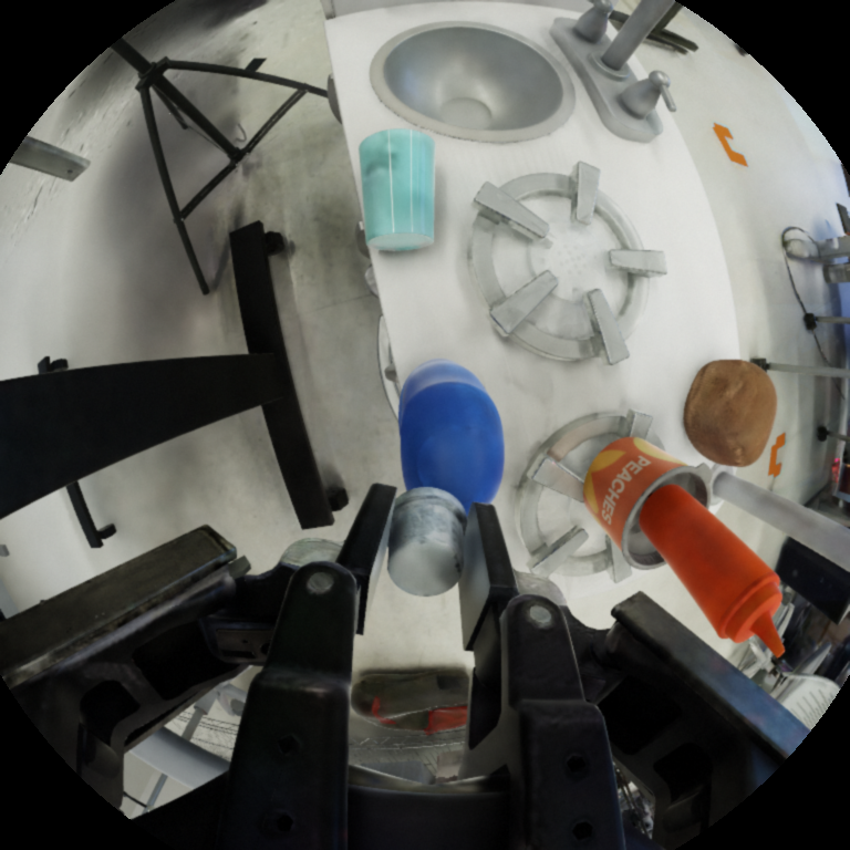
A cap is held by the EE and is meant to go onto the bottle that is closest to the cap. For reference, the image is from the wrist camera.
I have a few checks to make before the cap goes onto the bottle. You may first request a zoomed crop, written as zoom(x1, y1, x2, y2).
zoom(320, 420, 510, 610)
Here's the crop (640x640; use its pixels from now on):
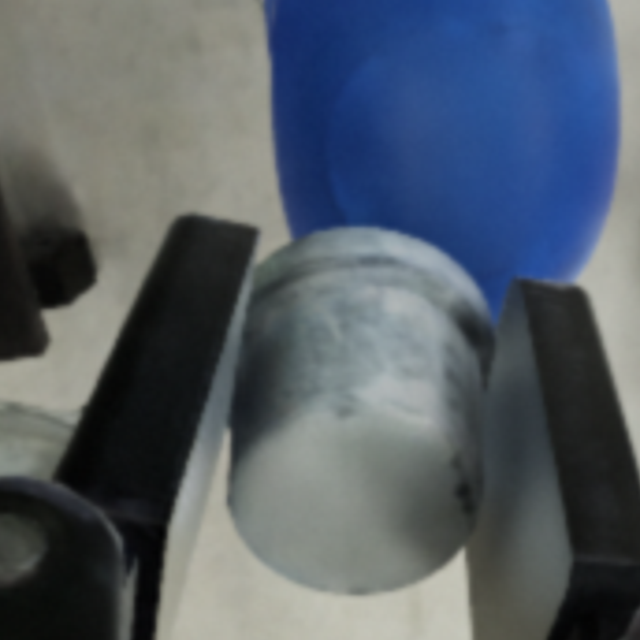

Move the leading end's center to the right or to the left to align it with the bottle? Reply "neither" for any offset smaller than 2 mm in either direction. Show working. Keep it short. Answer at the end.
Leading end at (358, 348), bottle at (464, 210)
Gap along the axis ≈ 9.9 mm
Pushed straight on, it lands at (357, 302)
Its miss has a component of 119.7 px to the left
Scale that way ≈ 10.05 px/mm
Offset = 119.7 / 10.05 = 11.9 mm
Answer: Right

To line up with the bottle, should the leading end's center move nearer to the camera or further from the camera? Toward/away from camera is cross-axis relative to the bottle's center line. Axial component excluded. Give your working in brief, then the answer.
Leading end at (358, 348), bottle at (464, 210)
Gap along the axis ≈ 9.9 mm
Pushed straight on, it lands at (357, 302)
Its miss has a component of 75.2 px further from the camera
Scale that way ≈ 9.12 px/mm
Offset = 75.2 / 9.12 = 8.2 mm
Answer: Nearer

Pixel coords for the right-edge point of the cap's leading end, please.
(494, 330)

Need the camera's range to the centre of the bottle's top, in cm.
11.3 cm

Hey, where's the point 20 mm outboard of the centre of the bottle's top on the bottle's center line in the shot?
(489, 298)

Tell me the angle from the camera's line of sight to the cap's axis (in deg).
30°
